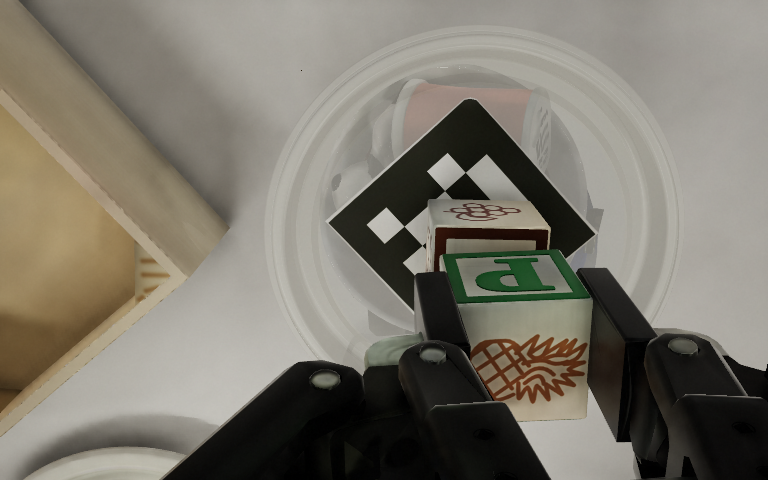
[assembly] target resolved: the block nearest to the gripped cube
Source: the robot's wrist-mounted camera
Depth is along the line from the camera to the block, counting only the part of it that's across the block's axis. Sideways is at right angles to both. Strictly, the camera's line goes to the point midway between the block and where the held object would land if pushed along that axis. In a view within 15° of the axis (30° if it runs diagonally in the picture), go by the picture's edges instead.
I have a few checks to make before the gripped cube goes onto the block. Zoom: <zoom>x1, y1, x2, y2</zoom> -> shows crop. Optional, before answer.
<zoom>340, 180, 580, 420</zoom>
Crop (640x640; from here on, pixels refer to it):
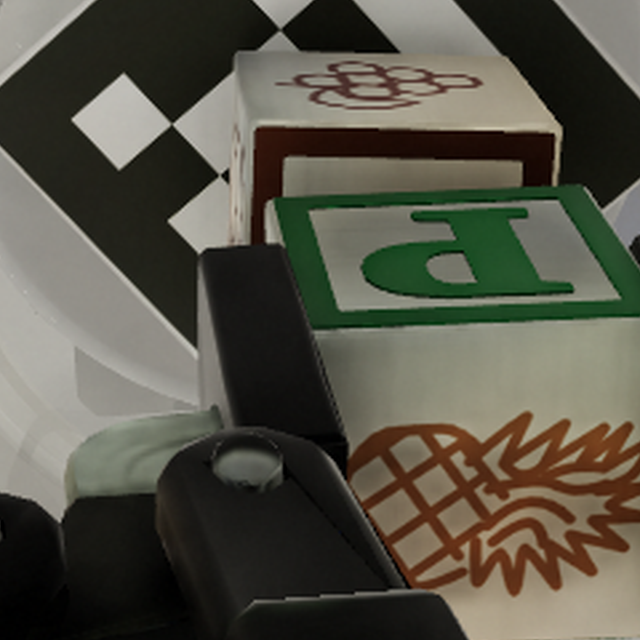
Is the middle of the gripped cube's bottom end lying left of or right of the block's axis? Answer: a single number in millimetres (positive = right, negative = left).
0
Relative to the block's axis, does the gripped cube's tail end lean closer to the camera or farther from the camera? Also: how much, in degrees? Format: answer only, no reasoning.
farther, 4.2°
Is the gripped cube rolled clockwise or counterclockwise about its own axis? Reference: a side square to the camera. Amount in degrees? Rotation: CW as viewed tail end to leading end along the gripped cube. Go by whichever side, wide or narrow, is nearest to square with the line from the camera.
clockwise, 20.2°
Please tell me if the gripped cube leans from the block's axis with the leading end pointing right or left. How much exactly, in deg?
left, 0.5°
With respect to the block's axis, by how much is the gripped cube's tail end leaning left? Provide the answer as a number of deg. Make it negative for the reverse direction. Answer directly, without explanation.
-0.5
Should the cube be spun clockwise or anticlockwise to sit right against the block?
clockwise
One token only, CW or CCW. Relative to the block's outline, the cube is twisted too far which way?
CCW
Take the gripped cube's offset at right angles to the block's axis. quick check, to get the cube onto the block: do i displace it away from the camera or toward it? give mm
toward the camera, 5 mm
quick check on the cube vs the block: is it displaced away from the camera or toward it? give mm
away from the camera, 5 mm
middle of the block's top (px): (397, 272)
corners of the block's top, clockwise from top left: (246, 118), (566, 125), (541, 420), (235, 413)
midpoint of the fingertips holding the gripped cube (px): (451, 341)
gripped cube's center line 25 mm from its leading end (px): (474, 464)
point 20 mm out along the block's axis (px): (425, 350)
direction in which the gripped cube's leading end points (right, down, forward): [-0.02, -0.34, 0.94]
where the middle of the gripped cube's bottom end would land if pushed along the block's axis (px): (416, 317)
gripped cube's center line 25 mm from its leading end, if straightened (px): (465, 446)
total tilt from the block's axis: 4.2°
